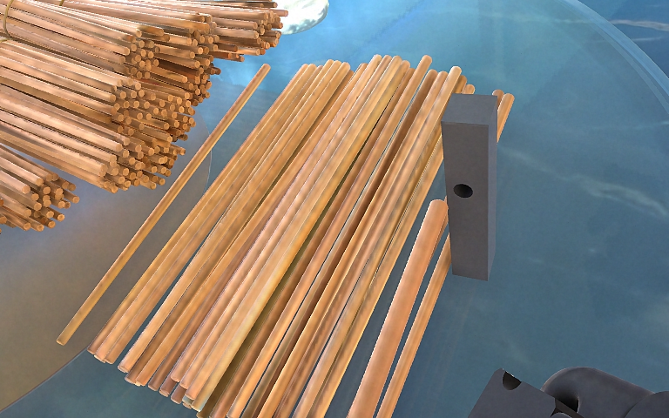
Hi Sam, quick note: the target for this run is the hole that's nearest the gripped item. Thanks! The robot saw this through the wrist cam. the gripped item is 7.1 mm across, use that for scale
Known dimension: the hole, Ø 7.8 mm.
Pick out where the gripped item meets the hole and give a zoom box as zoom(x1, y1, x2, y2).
zoom(370, 150, 500, 280)
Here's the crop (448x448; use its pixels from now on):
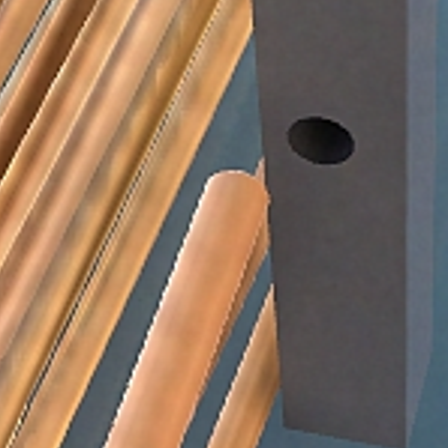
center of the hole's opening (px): (320, 141)
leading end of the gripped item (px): (238, 190)
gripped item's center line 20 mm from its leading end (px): (188, 323)
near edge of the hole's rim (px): (328, 119)
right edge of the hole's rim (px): (353, 151)
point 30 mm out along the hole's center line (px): (256, 335)
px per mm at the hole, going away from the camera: 5.9
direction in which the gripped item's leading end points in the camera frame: [0.38, -0.71, 0.59]
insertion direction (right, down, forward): [0.37, -0.72, 0.59]
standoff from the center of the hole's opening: 13.4 mm
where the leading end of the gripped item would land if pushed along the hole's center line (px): (267, 108)
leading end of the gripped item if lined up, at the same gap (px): (293, 223)
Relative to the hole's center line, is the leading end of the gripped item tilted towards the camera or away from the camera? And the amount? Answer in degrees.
0°
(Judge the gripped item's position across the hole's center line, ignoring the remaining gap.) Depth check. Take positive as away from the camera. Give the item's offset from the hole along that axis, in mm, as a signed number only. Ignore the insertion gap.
-2.5
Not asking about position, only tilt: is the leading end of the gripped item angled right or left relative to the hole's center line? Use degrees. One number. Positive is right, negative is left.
1
